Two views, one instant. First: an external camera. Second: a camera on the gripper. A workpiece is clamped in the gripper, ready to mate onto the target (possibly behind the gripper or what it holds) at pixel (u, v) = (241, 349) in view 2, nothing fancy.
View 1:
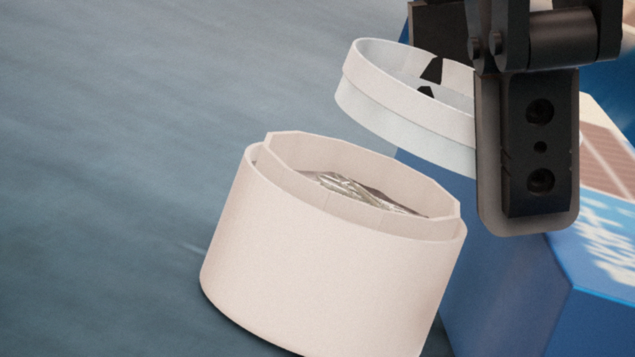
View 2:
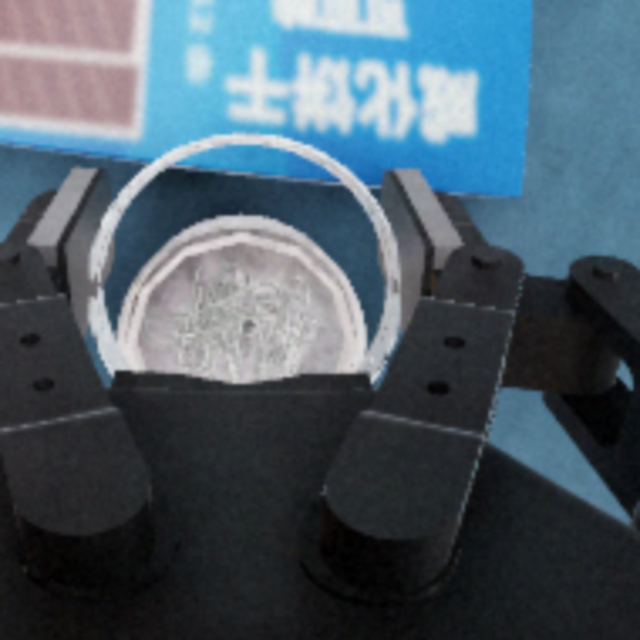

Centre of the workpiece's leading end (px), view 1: (446, 140)
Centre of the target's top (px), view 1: (363, 174)
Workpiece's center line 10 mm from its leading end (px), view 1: (462, 101)
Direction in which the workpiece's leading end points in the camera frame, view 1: [-0.37, 0.89, 0.25]
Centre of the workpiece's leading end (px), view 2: (244, 285)
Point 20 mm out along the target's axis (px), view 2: (241, 371)
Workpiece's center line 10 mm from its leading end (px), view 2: (245, 291)
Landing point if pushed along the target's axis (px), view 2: (244, 277)
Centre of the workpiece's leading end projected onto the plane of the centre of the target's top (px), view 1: (425, 192)
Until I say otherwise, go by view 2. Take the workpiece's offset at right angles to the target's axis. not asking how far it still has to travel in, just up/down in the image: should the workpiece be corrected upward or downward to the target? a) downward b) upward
a
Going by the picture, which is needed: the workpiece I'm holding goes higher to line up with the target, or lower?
lower
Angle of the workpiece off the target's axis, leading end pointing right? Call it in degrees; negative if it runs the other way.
0
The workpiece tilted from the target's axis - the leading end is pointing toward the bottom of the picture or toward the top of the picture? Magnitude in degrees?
2° down
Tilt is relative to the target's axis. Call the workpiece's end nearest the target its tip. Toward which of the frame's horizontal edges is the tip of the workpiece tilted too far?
Toward the bottom edge
